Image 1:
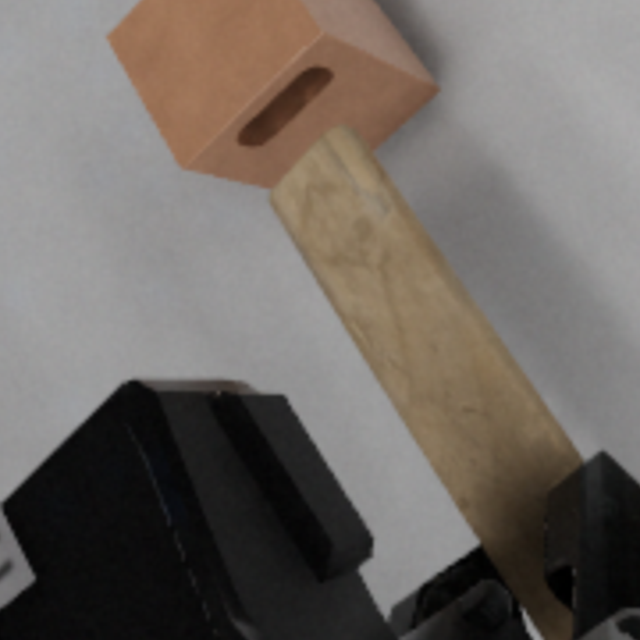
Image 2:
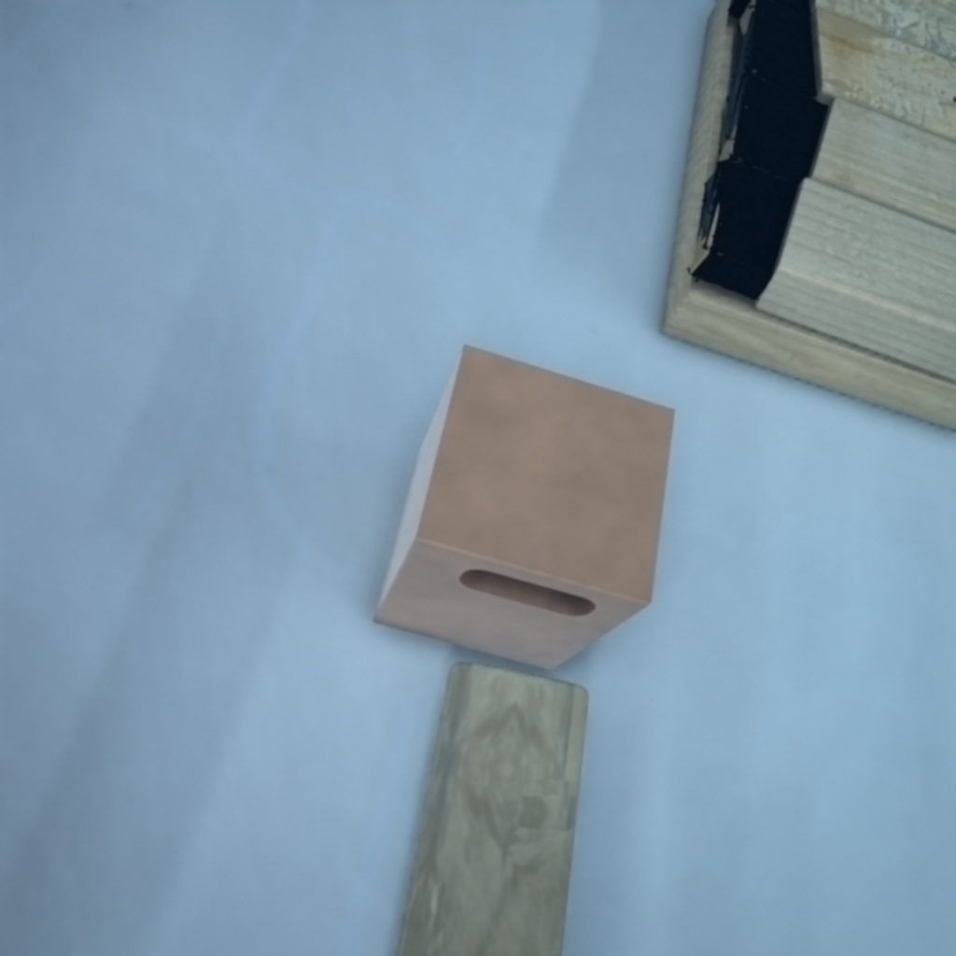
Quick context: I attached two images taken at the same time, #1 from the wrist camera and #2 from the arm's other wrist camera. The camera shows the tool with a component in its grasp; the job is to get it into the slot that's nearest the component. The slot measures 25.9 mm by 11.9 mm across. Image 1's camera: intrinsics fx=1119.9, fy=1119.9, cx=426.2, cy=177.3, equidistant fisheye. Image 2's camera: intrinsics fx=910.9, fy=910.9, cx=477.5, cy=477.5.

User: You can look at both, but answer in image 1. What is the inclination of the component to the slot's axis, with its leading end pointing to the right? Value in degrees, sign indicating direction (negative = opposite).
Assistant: 1

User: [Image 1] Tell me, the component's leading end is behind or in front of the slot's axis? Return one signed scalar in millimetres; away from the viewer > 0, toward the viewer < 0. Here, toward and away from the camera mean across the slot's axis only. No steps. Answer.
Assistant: -5.4

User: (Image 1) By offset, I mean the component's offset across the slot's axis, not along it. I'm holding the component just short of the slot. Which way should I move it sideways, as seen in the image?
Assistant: Right.

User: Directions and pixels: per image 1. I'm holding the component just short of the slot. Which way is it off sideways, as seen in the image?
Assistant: Left.

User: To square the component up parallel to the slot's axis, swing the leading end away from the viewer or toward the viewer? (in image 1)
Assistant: Toward

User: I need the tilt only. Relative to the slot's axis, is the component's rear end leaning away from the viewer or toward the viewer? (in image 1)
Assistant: Toward

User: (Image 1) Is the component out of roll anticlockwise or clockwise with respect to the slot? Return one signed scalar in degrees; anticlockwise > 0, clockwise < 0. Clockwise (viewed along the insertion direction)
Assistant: 6

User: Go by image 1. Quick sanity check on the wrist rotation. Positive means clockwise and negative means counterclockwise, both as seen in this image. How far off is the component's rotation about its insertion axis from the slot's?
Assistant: -6°

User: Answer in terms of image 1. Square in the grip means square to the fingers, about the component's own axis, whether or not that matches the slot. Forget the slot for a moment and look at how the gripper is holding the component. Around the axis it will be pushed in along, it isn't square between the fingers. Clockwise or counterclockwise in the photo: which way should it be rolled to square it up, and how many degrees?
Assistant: clockwise, 6 degrees

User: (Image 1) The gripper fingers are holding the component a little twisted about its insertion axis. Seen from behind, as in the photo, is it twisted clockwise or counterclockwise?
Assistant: Counterclockwise
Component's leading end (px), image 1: (311, 163)
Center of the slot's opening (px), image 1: (284, 107)
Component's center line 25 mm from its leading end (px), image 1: (370, 256)
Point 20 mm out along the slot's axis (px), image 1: (330, 176)
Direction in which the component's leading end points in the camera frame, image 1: [-0.51, -0.73, 0.45]
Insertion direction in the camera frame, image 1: [-0.54, -0.75, 0.38]
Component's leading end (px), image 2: (519, 679)
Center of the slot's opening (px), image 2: (527, 593)
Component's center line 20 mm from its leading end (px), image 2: (501, 797)
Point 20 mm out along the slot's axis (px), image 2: (507, 698)
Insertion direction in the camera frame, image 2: [0.20, -0.88, 0.44]
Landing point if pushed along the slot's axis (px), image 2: (536, 584)
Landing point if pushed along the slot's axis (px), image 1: (270, 102)
